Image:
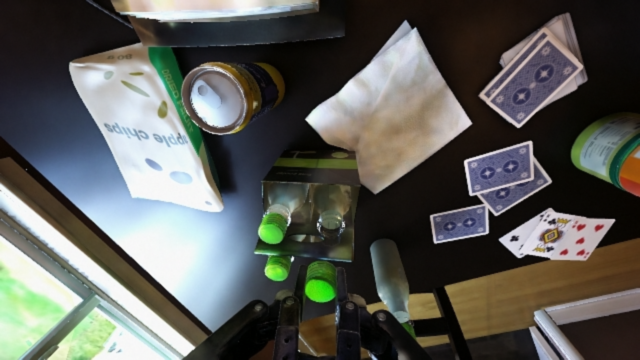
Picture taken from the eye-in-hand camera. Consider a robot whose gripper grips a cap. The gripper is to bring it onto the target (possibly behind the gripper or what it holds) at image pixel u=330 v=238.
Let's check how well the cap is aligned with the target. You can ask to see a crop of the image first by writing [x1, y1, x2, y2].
[280, 230, 380, 330]
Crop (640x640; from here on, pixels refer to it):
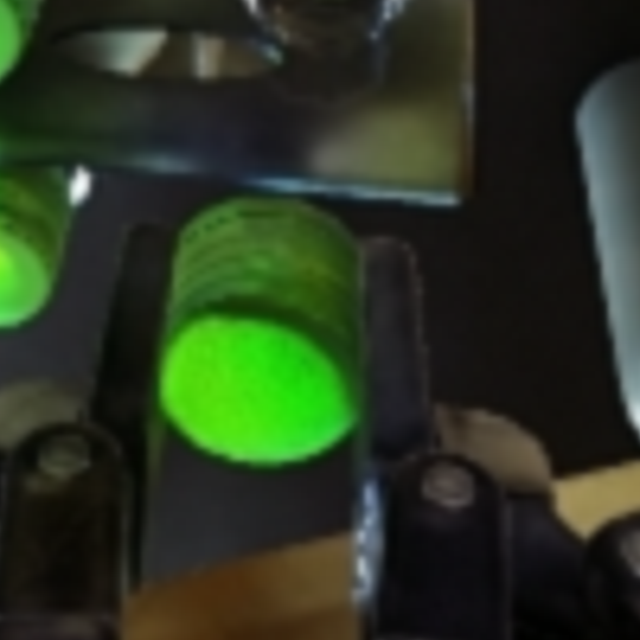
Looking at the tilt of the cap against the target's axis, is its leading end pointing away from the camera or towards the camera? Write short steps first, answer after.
Leading end at [266, 277]
10 mm back along its center line: [263, 336]
If it were straight, that would be at [261, 344]
The difference has a component of 7.5 px towards the camera
At about 5.75 px/mm, that's 7.5 / 5.75 = 1.3 mm
Its rear end leans asin(1.3 / 10) = 7° that way, so its leading end points away from the camera
Final answer: away
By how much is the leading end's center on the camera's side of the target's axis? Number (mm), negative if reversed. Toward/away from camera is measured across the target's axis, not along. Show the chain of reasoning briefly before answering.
Leading end at [266, 277], target at [321, 56]
Gap along the axis ≈ 38.6 mm
Pushed straight on, it lands at [284, 71]
Its miss has a component of 17.5 px away from the camera
Scale that way ≈ 5.21 px/mm
Offset = 17.5 / 5.21 = 3.4 mm
Final answer: -3.4
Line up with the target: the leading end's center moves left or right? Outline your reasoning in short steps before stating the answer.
Leading end at [266, 277], target at [321, 56]
Gap along the axis ≈ 38.6 mm
Pushed straight on, it lands at [284, 71]
Its miss has a component of 36.2 px left
Scale that way ≈ 6.69 px/mm
Offset = 36.2 / 6.69 = 5.4 mm
Final answer: right
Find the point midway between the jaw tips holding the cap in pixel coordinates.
[266, 294]
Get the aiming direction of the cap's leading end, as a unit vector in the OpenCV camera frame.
[0.04, -0.33, 0.94]
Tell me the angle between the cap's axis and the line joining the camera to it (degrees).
41 degrees
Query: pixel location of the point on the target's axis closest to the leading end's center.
[310, 262]
